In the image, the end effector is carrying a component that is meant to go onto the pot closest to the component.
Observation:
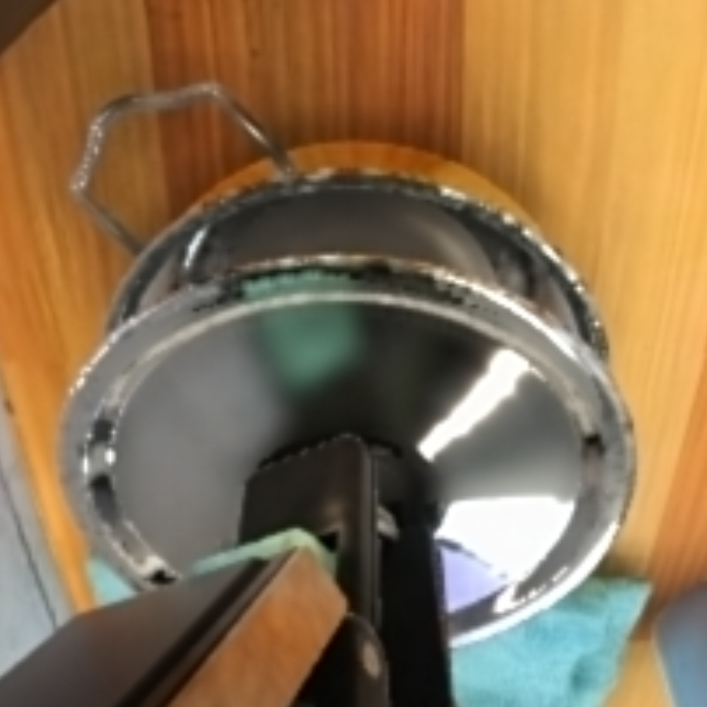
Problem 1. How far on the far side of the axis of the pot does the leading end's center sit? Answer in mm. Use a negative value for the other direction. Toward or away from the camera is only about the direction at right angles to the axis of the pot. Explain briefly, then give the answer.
Leading end at (345, 488), pot at (353, 401)
Gap along the axis ≈ 25.6 mm
Pushed straight on, it lands at (352, 390)
Its miss has a component of 10.1 px closer to the camera
Scale that way ≈ 3.89 px/mm
Offset = 10.1 / 3.89 = 2.6 mm
=> -2.6
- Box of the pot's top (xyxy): [100, 177, 611, 563]
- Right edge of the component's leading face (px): (588, 496)
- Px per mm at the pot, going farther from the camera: 3.9
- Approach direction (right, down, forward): [0.11, -0.55, 0.83]
